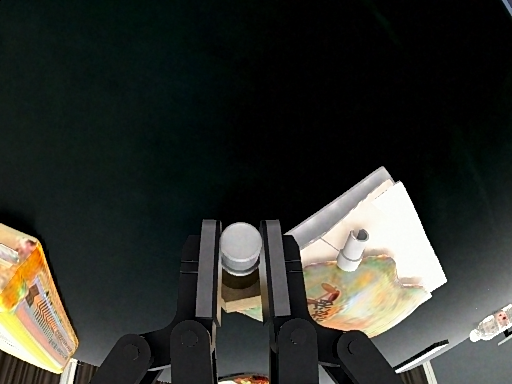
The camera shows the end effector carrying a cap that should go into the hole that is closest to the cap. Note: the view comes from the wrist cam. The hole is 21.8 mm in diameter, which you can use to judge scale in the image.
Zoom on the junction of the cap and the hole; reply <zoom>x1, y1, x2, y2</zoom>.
<zoom>180, 200, 300, 320</zoom>
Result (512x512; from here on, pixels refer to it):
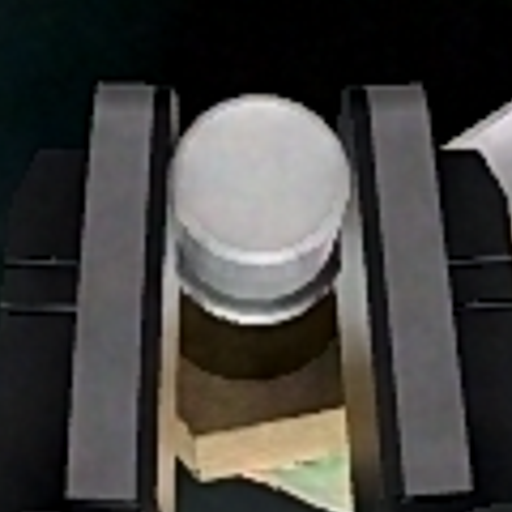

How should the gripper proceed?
Tilt the cap's rear end 7.6° away from the camera, pivoting on its leading end. Then slide it straight in.
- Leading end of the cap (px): x=255, y=234
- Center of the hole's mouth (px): x=249, y=286
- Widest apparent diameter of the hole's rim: 201 px
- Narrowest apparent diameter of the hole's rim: 184 px
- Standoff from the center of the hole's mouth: 14.2 mm
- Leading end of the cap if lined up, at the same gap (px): x=252, y=237
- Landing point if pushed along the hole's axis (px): x=252, y=283
